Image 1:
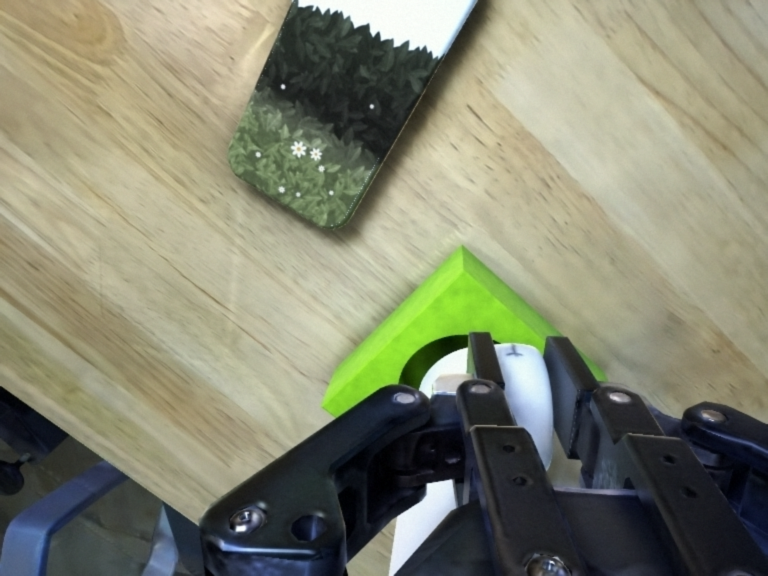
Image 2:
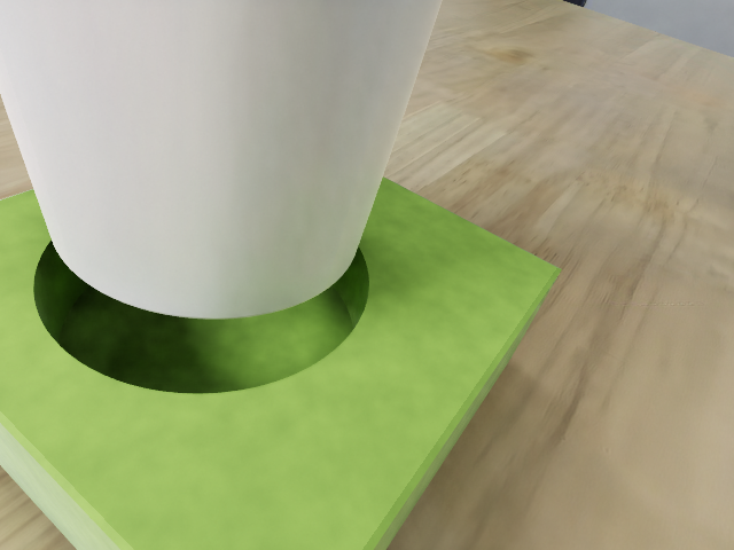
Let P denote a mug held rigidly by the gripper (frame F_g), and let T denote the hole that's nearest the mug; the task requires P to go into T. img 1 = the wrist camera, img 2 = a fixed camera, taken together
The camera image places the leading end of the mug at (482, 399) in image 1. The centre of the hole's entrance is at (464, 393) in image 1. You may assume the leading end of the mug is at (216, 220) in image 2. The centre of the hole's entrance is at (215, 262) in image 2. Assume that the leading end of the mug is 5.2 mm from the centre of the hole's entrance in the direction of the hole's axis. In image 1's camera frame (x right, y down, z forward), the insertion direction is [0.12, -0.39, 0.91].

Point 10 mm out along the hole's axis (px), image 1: (464, 404)
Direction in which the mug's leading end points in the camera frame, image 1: [0.10, -0.42, 0.90]
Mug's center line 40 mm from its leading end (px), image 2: (221, 49)
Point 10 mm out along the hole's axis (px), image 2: (214, 228)
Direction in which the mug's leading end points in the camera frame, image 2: [-0.21, 0.75, 0.62]
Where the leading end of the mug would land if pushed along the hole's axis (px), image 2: (217, 237)
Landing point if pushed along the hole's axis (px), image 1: (481, 393)
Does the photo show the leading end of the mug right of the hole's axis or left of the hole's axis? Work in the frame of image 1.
Right
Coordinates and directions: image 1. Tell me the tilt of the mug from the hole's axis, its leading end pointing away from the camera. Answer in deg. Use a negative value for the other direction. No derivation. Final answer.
-2.0
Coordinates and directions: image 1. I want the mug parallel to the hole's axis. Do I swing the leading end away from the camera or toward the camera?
Away
